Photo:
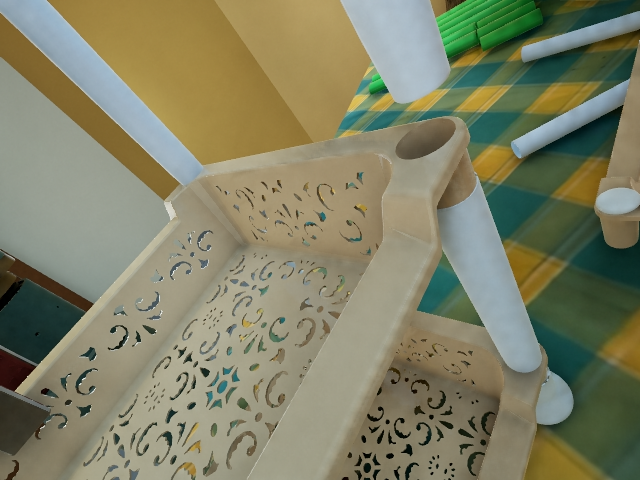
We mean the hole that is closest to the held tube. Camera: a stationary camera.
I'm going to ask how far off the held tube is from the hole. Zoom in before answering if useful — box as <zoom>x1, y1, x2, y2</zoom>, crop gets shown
<zoom>340, 0, 610, 270</zoom>
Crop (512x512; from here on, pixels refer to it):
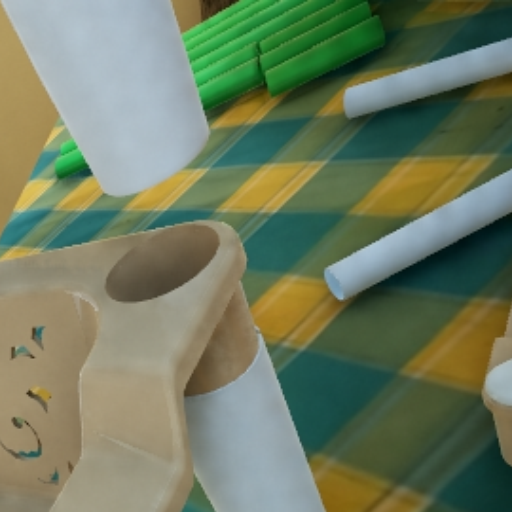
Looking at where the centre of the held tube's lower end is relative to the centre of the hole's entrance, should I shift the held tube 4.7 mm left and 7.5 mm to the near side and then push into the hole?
Yes. It's already straight, so go ahead.
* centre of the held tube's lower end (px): [154, 162]
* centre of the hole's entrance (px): [159, 263]
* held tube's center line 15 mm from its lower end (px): [108, 54]
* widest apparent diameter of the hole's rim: 126 px
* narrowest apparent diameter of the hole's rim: 57 px
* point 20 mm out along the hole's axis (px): [98, 133]
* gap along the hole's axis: 10.2 mm
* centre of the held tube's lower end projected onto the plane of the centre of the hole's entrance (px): [181, 224]
